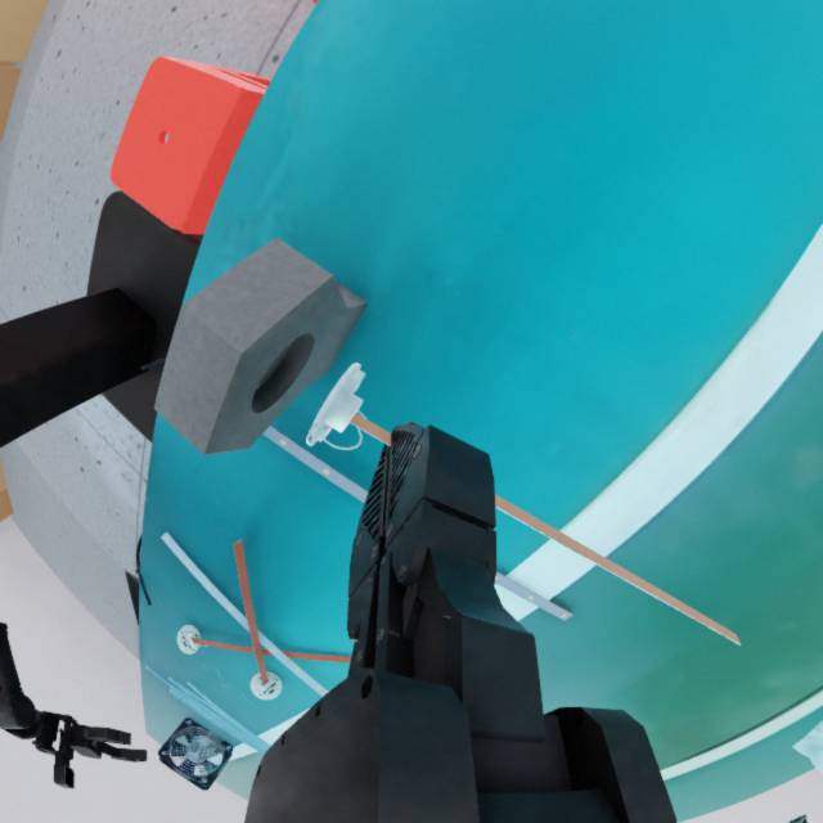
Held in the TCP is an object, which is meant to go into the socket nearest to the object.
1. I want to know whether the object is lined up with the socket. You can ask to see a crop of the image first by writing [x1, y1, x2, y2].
[180, 170, 670, 660]
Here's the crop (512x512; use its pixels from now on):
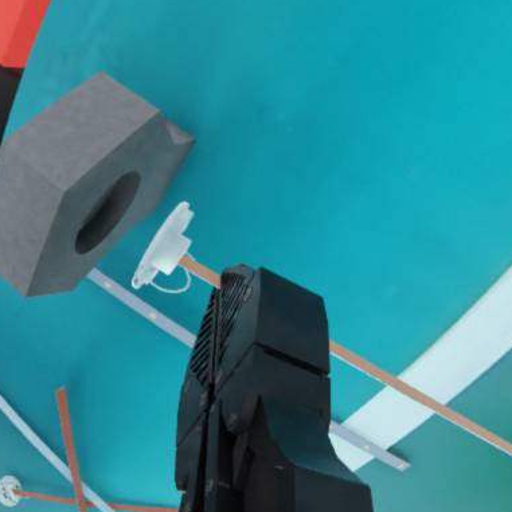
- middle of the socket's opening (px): (108, 213)
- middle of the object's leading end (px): (158, 243)
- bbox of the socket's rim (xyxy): [74, 171, 140, 254]
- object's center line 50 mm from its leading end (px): (259, 305)
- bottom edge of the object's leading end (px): (132, 286)
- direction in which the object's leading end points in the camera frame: [-0.85, -0.52, -0.04]
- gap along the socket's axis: 25 mm
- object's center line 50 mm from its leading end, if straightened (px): (254, 314)
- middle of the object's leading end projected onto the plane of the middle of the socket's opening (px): (112, 209)

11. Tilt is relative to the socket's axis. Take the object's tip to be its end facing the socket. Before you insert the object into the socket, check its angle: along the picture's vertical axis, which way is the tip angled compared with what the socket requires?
Down

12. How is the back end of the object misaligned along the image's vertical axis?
Tilted up

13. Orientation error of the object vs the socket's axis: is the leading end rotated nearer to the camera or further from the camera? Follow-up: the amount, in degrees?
nearer, 2°

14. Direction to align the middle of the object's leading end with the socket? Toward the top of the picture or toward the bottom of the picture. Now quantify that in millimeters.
down, 3 mm

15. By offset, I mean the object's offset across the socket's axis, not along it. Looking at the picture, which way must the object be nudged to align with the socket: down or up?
Down
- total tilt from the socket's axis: 6°
